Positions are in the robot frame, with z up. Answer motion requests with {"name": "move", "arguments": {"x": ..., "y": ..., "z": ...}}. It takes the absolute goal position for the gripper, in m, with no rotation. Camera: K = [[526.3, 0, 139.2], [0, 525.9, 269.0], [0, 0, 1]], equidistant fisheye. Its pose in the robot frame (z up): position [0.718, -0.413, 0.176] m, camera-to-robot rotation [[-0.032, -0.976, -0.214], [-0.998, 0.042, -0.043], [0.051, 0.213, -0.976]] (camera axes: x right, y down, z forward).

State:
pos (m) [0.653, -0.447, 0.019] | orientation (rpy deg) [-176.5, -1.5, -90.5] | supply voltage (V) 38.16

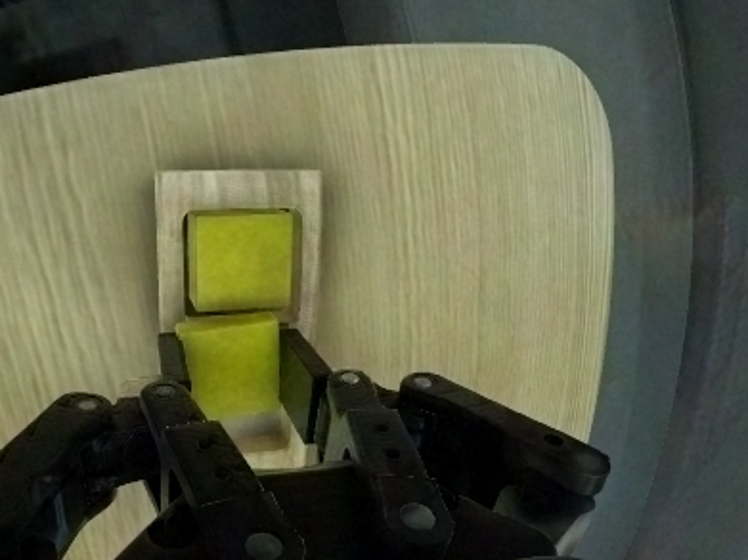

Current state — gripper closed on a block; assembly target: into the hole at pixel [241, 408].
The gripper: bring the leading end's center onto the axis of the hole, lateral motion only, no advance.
{"name": "move", "arguments": {"x": 0.632, "y": -0.454, "z": 0.019}}
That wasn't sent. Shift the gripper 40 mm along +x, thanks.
{"name": "move", "arguments": {"x": 0.693, "y": -0.447, "z": 0.019}}
